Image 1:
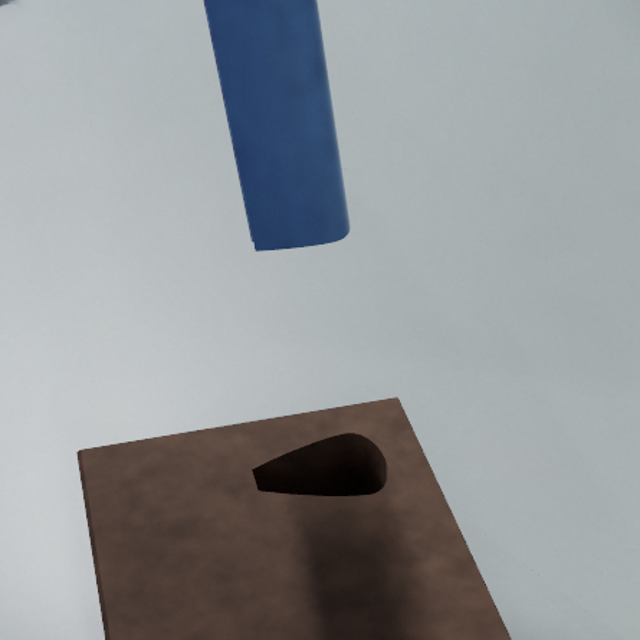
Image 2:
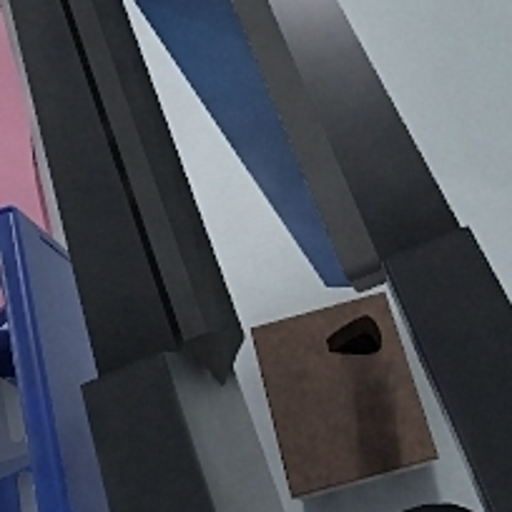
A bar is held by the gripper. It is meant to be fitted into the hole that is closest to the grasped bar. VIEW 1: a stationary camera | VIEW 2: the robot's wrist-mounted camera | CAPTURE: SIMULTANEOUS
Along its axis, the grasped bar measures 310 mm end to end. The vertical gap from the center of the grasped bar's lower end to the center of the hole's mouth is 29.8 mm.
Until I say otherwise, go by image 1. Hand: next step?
Tilt the bar's top 6 deg right, pivoting on its bottom. Shift the bar 12.8 mm toward the camera. Then guide it straight in.
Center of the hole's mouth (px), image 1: (320, 469)
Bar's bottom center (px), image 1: (301, 233)
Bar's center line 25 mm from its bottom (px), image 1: (271, 61)
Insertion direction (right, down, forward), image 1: [0.12, 0.80, 0.59]
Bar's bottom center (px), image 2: (345, 277)
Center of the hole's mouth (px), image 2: (354, 338)
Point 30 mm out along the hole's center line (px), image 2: (353, 319)
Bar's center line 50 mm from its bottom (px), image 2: (319, 230)
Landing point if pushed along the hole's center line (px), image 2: (346, 299)
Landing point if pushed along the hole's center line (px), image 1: (307, 409)

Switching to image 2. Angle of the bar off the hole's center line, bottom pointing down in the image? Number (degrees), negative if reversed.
-1
